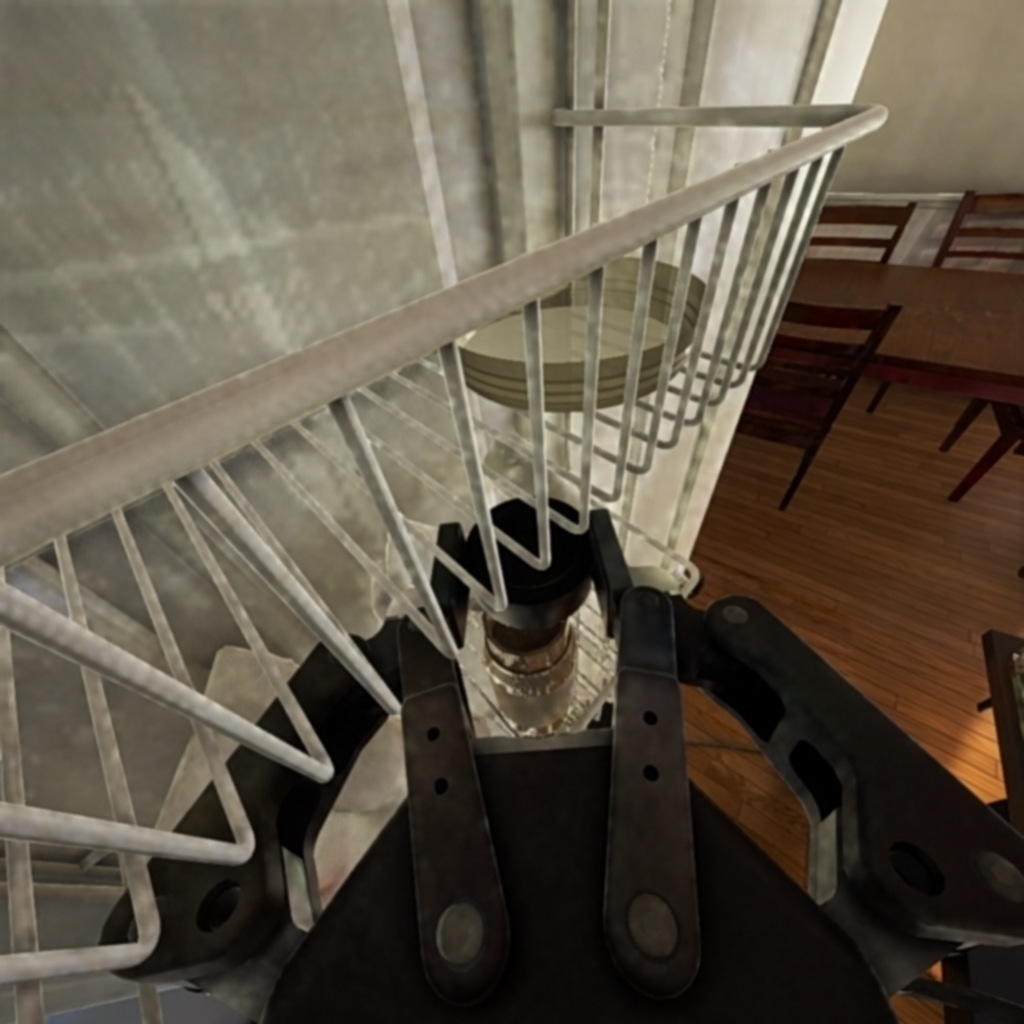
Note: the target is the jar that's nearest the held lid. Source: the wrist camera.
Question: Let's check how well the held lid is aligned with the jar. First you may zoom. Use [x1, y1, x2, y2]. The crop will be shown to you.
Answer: [430, 450, 720, 740]
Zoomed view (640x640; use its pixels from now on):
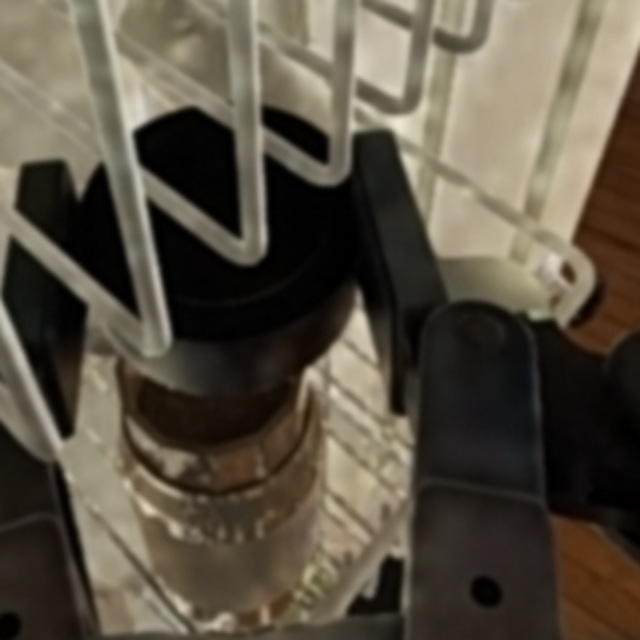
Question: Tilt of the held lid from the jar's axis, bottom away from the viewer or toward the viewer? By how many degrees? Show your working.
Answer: If it were straight, the held lid would be seen about 36° from end-on
It's seen about 32° from end-on
Its upper end leans 36 - 32 = 4° toward the viewer, so its bottom points away from the viewer
=> 4 degrees away
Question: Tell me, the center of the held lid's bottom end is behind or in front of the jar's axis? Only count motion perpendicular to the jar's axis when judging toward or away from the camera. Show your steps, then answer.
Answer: Bottom at (224, 271), jar at (209, 363)
Gap along the axis ≈ 38.8 mm
Pushed straight on, it lands at (238, 385)
Its miss has a component of 26.0 px toward the viewer
Scale that way ≈ 4.48 px/mm
Offset = 26.0 / 4.48 = 5.8 mm
=> in front
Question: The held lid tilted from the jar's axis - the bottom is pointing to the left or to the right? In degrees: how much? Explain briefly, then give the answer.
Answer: Bottom at (224, 271)
10 mm back along its center line: (220, 238)
If it were straight, that would be at (220, 234)
The difference has a component of 0.6 px to the left
At about 6.25 px/mm, that's 0.6 / 6.25 = 0.1 mm
Its upper end leans asin(0.1 / 10) = 1° that way, so its bottom points to the right
=> 1 degree right
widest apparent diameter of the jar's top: 190 px
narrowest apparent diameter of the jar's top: 168 px
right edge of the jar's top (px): (304, 350)
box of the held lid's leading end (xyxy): [94, 166, 359, 396]
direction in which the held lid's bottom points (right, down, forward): [0.11, 0.64, 0.76]
